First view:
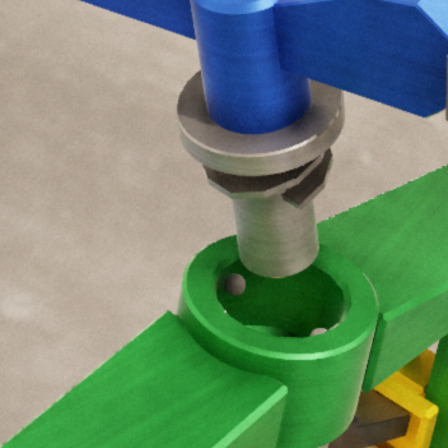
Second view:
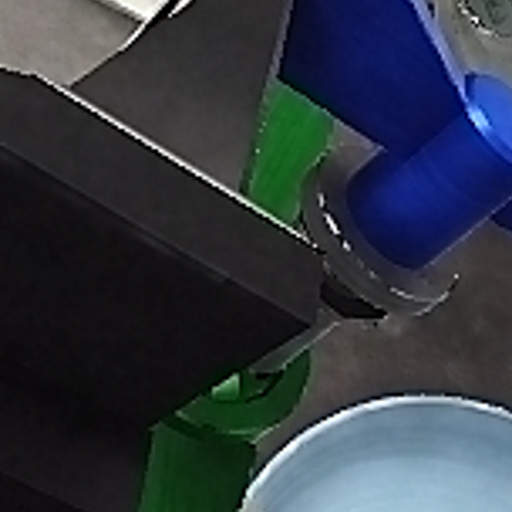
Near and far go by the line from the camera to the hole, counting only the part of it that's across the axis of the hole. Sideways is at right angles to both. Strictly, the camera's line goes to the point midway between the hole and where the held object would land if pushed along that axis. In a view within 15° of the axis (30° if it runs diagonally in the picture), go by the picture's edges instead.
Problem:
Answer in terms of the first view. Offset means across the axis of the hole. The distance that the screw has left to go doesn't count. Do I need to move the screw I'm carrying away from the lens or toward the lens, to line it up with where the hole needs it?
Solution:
I need to move it toward the lens.
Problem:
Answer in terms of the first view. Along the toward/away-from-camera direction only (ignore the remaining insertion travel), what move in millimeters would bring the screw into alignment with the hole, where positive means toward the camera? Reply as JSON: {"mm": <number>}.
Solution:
{"mm": 2.9}
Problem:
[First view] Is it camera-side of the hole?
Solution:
No.
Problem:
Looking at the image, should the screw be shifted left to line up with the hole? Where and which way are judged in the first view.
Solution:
No
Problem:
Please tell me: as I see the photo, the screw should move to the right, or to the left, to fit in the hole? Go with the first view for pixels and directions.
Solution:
To the right
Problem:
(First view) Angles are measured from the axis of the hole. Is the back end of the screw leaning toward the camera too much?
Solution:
Yes
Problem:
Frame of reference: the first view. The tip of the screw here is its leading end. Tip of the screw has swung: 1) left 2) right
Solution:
2
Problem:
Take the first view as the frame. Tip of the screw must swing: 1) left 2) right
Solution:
1
